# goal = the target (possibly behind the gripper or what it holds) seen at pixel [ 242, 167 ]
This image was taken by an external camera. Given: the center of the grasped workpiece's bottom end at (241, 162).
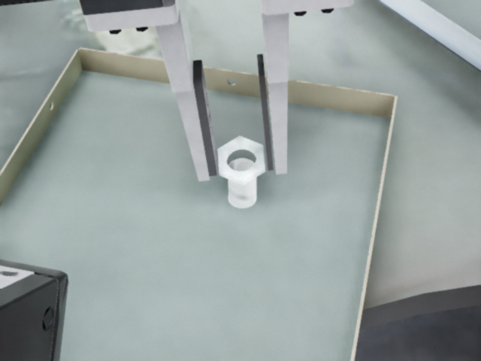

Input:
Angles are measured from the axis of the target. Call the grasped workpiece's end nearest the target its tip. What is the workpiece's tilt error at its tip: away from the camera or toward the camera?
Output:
The tip is off by 16° away from the camera.
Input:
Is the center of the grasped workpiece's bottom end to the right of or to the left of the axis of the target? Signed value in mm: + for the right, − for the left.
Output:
-0.1
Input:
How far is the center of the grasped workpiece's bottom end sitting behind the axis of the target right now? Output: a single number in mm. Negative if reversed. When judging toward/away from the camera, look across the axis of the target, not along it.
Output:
-0.6
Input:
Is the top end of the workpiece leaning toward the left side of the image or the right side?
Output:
Left side
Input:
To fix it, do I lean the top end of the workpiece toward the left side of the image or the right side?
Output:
Right side
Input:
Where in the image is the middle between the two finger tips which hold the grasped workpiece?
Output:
(241, 163)
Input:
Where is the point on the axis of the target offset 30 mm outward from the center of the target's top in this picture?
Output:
(241, 107)
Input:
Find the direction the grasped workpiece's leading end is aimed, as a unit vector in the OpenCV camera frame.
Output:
[0.07, 0.46, 0.88]
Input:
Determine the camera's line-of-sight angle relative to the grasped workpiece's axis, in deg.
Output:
29°
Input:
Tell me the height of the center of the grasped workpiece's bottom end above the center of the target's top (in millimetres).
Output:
3.2 mm
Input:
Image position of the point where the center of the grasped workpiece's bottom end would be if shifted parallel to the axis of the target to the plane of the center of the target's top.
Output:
(241, 168)
